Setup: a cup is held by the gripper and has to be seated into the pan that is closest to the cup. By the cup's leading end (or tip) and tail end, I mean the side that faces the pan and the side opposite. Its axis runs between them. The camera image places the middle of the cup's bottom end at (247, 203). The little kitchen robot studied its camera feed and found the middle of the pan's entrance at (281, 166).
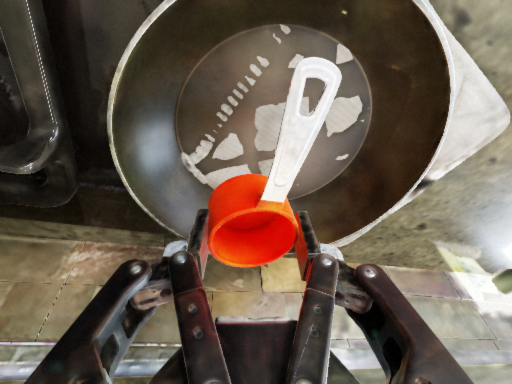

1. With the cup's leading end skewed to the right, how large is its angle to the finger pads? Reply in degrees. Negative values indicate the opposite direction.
-8
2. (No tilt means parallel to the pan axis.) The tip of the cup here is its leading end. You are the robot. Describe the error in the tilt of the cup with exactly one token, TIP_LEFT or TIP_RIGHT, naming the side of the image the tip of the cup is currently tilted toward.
TIP_LEFT
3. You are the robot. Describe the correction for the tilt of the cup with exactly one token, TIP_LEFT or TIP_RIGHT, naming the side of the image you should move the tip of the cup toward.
TIP_RIGHT
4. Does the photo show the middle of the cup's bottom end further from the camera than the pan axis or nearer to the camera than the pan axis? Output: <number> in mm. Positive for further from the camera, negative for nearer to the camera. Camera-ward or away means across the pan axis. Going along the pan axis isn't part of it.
20.6
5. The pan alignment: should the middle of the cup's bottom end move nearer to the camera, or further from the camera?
Nearer
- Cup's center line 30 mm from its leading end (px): (253, 238)
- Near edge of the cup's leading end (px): (240, 173)
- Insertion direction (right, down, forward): [-0.07, -0.68, 0.73]
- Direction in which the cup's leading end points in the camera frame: [-0.16, -0.66, 0.74]
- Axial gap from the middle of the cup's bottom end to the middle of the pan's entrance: 7.3 mm
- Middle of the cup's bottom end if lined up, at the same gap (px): (283, 173)
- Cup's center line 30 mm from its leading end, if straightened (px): (249, 239)
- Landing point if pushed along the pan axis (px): (246, 195)
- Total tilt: 5°
